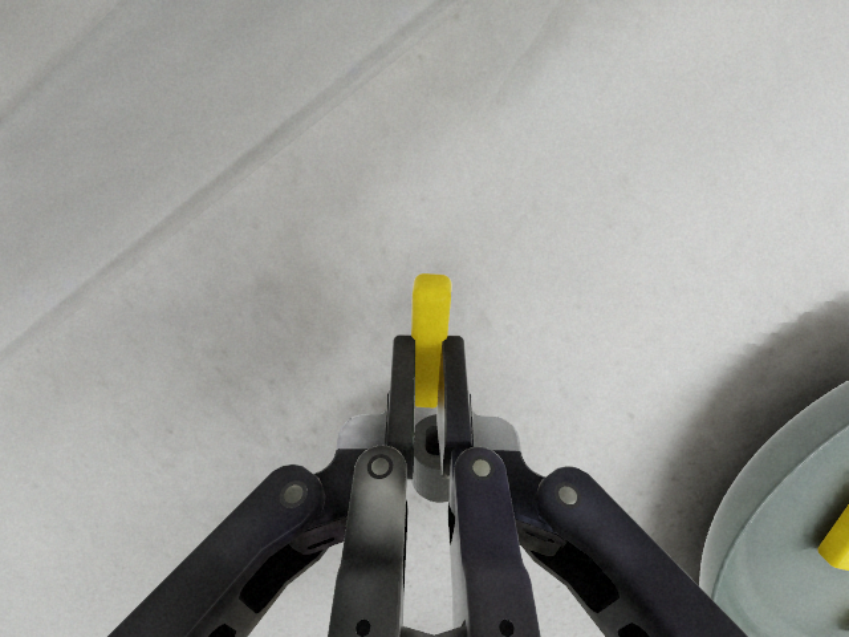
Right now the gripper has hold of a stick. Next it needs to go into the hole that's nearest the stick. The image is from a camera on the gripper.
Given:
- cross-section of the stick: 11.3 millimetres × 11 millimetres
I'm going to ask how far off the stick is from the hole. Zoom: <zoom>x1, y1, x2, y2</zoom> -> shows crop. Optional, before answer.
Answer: <zoom>300, 300, 530, 530</zoom>
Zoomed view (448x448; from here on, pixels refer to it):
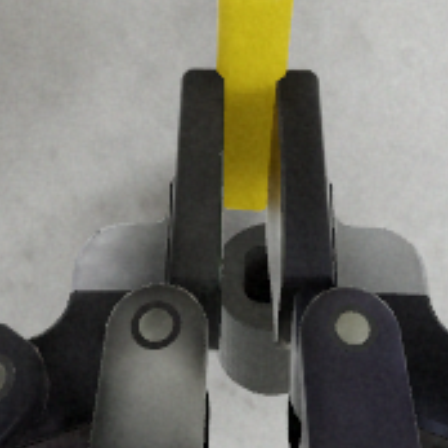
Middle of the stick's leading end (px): x=244, y=191
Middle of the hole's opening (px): x=275, y=273
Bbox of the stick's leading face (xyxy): [215, 167, 272, 217]
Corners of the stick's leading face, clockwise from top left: x=219, y=167, x=272, y=171, x=270, y=217, x=215, y=213
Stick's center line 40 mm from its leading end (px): x=254, y=30
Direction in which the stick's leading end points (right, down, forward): [-0.03, 0.74, 0.67]
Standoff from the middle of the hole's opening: 29 mm
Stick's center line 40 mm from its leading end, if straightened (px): x=248, y=27
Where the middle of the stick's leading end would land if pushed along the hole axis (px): x=242, y=277

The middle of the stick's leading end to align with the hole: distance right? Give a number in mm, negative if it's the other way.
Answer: 7

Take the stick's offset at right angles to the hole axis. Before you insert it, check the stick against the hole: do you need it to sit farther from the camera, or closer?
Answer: Farther

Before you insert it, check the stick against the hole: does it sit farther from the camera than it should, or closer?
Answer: Closer
